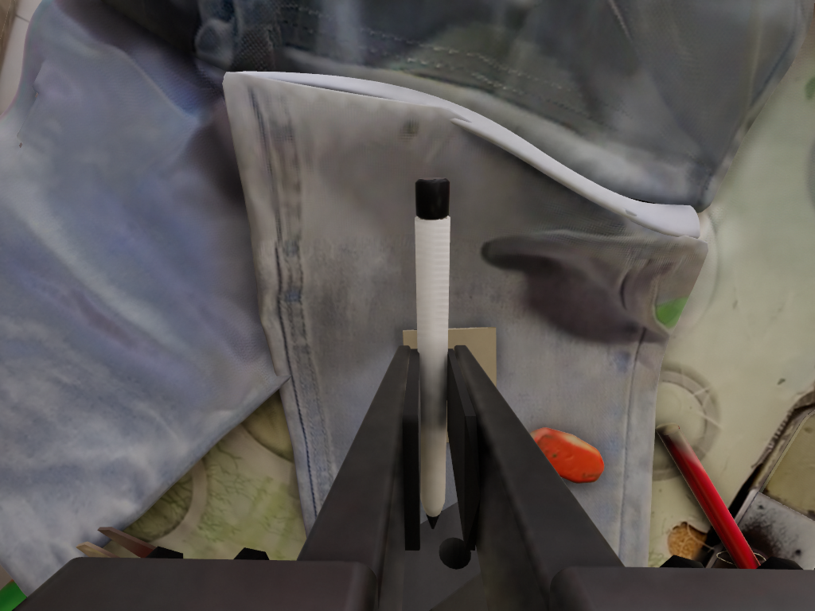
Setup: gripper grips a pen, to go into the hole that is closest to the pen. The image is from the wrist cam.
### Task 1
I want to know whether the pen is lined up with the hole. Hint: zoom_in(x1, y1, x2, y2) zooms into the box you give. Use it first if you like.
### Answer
zoom_in(340, 450, 490, 600)
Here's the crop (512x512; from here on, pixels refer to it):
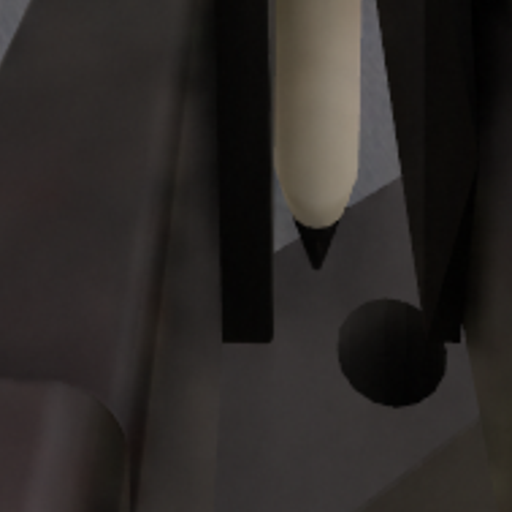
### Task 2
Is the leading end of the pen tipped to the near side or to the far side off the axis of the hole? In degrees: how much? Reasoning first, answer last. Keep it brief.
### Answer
Leading end at [316, 270]
30 mm back along its center line: [316, 87]
If it were straight, that would be at [316, 74]
The difference has a component of 12.0 px to the near side
At about 7.05 px/mm, that's 12.0 / 7.05 = 1.7 mm
Its back end leans asin(1.7 / 30) = 3° that way, so its leading end points to the far side
So: 3 degrees to the far side
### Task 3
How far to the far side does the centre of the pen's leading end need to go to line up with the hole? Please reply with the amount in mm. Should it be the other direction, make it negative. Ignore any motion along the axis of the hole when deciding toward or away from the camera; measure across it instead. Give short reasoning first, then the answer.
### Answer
Leading end at [316, 270], hole at [391, 350]
Gap along the axis ≈ 3.9 mm
Pushed straight in, it lands at [316, 293]
Its miss has a component of 50.4 px to the far side
Scale that way ≈ 8.15 px/mm
Offset = 50.4 / 8.15 = 6.2 mm
So: -6.2
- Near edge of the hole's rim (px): [392, 407]
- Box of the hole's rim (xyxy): [337, 299, 446, 406]
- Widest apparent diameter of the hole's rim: 115 px
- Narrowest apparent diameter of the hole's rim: 102 px
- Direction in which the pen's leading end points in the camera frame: [0.03, 0.92, 0.39]
